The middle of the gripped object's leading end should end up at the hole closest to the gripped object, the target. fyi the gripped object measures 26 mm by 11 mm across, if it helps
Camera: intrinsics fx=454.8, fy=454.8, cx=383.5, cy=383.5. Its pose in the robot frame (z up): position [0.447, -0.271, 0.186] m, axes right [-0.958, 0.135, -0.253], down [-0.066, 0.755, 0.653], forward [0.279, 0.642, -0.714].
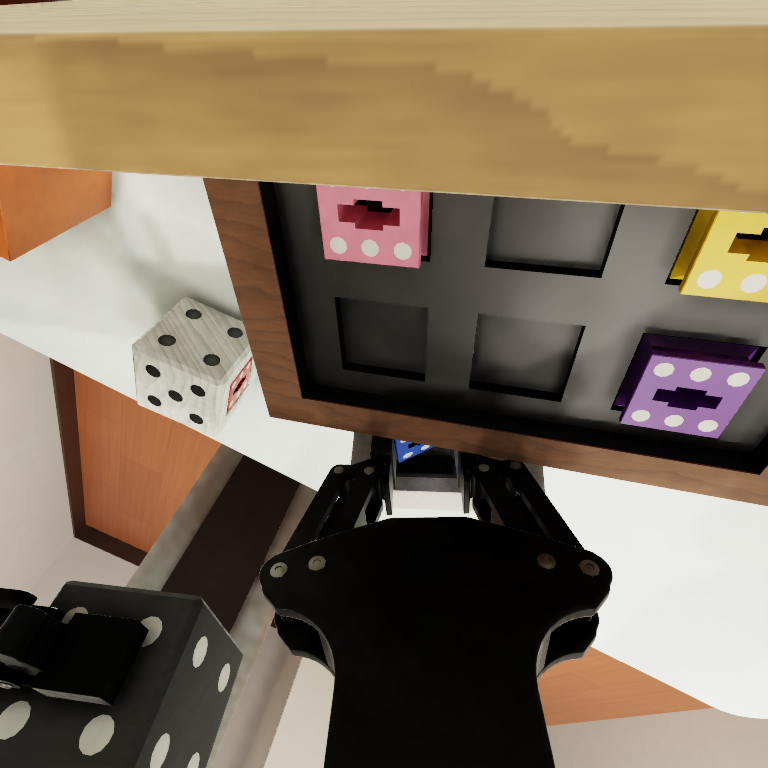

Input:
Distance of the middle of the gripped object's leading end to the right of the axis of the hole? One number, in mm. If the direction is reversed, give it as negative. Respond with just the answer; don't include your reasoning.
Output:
1.7
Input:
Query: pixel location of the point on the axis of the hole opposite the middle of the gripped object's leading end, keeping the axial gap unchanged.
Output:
(420, 455)
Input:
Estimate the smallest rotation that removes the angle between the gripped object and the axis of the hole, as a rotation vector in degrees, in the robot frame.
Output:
[-4, 1, 3]
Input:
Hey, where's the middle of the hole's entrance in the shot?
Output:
(421, 458)
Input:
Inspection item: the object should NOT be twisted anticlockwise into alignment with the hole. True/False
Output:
True
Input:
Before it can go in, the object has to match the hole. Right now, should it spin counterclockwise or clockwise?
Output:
clockwise
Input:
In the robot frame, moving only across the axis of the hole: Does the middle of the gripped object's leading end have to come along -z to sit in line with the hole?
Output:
No
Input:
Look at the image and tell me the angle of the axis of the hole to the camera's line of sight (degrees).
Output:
18°
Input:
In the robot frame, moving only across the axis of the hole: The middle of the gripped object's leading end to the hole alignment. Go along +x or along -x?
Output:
-x
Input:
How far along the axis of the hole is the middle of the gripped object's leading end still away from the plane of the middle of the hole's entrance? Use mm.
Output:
3.5 mm
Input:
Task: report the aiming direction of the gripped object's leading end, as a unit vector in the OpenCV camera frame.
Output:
[0.09, 0.50, 0.86]
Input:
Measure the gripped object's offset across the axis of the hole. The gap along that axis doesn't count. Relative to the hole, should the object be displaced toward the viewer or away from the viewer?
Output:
Toward the viewer
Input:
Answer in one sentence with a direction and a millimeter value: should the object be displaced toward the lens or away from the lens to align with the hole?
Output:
It should be displaced 6.4 mm toward the lens.
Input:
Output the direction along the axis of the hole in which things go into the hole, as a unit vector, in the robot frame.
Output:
[0.07, 0.93, -0.37]
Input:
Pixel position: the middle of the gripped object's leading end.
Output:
(420, 440)
